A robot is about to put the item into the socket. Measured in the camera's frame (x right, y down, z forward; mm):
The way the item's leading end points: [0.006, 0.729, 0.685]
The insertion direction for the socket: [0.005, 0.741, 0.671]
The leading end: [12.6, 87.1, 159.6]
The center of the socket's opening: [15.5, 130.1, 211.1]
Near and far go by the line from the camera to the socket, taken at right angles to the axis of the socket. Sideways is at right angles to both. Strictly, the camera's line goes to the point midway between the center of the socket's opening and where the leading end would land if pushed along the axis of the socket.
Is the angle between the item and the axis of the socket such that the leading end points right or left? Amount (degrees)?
0°
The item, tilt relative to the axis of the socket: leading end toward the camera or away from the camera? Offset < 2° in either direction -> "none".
none
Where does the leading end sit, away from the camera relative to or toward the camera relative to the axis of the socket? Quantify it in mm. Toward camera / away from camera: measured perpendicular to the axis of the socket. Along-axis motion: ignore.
toward, 9.6 mm
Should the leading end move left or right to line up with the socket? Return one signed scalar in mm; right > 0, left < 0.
0.7
